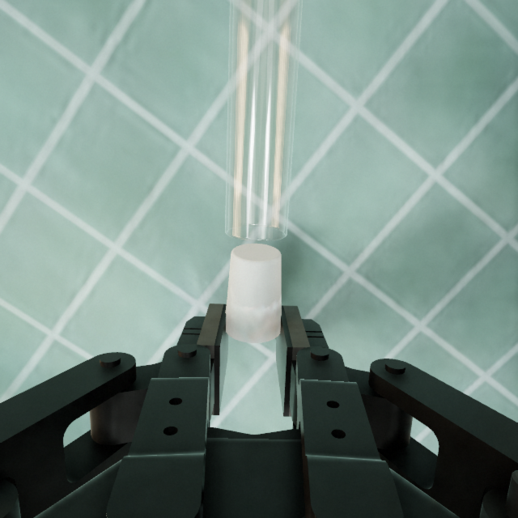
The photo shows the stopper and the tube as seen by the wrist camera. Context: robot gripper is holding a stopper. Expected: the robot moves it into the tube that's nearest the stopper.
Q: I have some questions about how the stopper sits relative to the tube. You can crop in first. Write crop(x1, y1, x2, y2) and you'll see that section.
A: crop(160, 190, 340, 370)
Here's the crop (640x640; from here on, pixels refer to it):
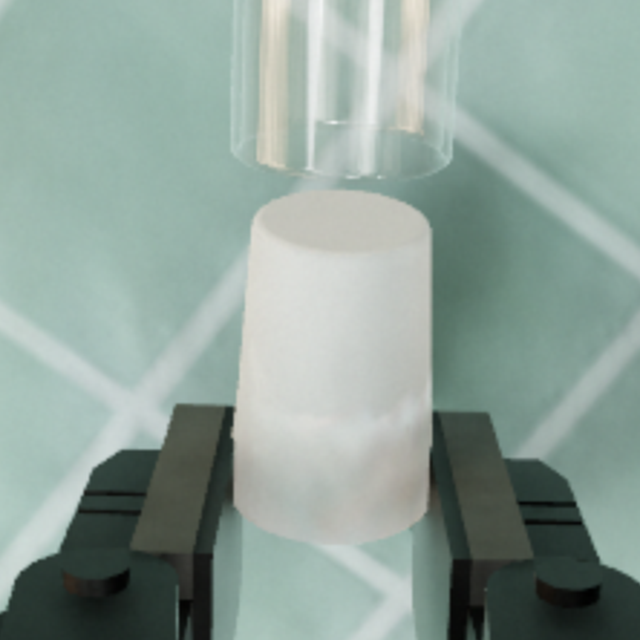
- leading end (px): [342, 219]
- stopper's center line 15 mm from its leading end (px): [335, 368]
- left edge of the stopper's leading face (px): [252, 215]
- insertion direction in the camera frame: [0.04, -0.95, -0.31]
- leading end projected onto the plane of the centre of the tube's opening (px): [344, 162]
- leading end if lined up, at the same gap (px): [338, 208]
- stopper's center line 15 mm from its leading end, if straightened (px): [335, 375]
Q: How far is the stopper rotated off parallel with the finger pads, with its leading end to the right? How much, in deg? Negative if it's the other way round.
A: 0
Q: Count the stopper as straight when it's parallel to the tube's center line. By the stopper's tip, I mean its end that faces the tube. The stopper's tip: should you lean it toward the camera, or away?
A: away
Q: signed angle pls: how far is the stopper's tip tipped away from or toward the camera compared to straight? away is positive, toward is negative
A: -5°
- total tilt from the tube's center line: 5°
